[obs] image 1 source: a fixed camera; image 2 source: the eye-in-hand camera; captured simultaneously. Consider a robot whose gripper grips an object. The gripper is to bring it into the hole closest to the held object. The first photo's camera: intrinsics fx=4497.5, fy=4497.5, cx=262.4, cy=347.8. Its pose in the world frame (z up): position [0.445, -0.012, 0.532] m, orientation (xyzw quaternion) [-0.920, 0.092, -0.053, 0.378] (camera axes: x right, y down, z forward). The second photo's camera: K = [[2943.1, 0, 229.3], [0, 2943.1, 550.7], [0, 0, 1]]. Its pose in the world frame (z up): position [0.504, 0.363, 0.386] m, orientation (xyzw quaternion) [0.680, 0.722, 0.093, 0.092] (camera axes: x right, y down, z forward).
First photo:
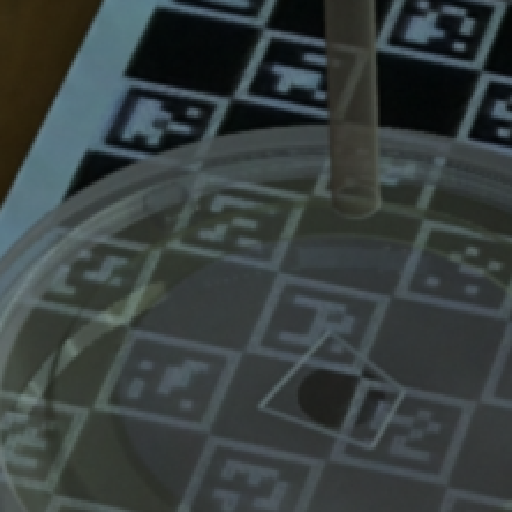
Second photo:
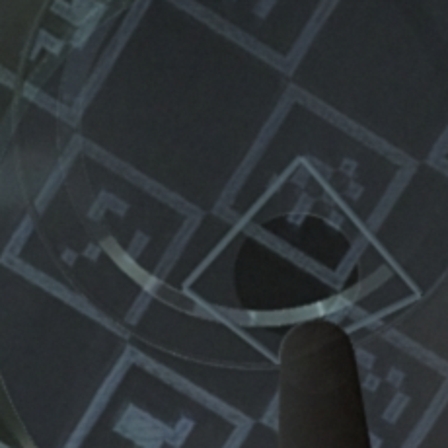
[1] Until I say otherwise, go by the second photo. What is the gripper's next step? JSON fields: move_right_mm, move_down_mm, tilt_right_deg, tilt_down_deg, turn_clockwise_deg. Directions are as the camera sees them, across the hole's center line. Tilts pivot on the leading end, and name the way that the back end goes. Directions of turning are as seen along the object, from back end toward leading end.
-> {"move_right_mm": -0.1, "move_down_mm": -2.0, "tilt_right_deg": 1, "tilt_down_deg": 4, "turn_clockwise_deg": 0}
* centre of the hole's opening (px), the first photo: (330, 387)
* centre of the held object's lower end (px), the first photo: (355, 202)
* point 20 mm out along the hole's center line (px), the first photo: (336, 273)
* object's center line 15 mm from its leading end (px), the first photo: (353, 112)
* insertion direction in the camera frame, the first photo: [-0.03, 0.70, 0.71]
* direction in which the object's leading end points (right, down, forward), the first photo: [0.04, 0.68, 0.73]
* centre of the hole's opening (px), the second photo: (309, 265)
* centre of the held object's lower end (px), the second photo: (317, 356)
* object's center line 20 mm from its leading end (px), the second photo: (320, 391)
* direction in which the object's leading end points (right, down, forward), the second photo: [0.02, -0.19, 0.98]
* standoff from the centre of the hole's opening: 32 mm
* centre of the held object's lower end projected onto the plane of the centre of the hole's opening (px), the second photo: (309, 287)
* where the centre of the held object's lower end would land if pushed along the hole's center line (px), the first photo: (345, 384)
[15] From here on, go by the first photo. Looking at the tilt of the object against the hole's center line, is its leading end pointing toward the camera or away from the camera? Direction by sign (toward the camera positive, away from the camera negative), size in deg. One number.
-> -2
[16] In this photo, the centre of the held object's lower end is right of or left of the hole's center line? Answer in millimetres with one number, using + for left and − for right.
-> -2
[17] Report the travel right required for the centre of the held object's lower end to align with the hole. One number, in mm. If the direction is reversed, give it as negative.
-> -2
